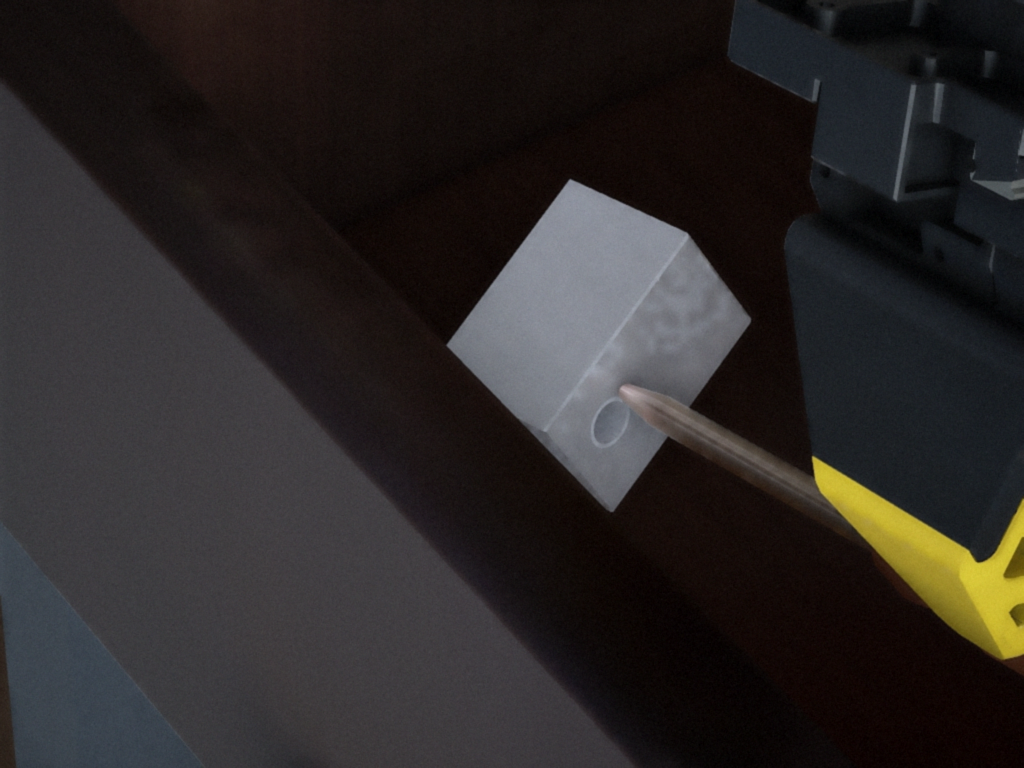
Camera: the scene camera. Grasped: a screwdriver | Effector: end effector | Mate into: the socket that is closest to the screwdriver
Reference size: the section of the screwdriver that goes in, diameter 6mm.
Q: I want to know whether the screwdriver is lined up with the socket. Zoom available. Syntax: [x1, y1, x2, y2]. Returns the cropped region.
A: [560, 240, 790, 470]
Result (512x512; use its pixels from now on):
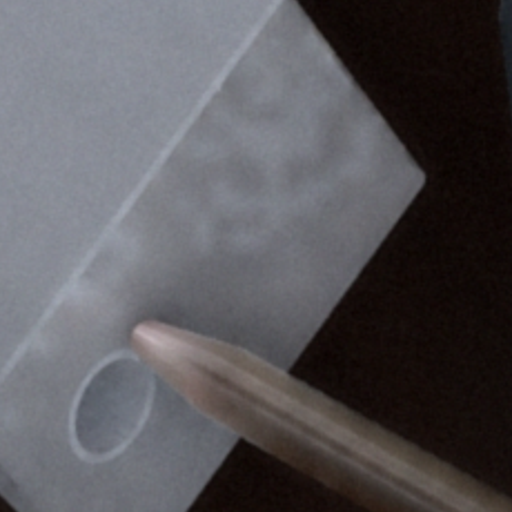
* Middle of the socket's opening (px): [111, 406]
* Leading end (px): [145, 337]
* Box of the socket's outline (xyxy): [75, 357, 148, 453]
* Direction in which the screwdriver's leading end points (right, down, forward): [-0.59, -0.34, 0.73]
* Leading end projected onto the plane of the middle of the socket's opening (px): [129, 330]
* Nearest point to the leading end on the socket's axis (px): [127, 414]
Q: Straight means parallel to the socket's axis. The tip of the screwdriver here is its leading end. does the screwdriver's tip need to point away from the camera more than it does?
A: no
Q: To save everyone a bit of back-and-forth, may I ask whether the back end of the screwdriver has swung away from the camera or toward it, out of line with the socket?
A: Toward
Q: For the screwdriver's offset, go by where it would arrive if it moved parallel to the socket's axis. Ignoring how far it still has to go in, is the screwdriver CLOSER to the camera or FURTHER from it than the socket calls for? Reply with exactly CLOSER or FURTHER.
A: CLOSER
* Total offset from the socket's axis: 0.0064 m
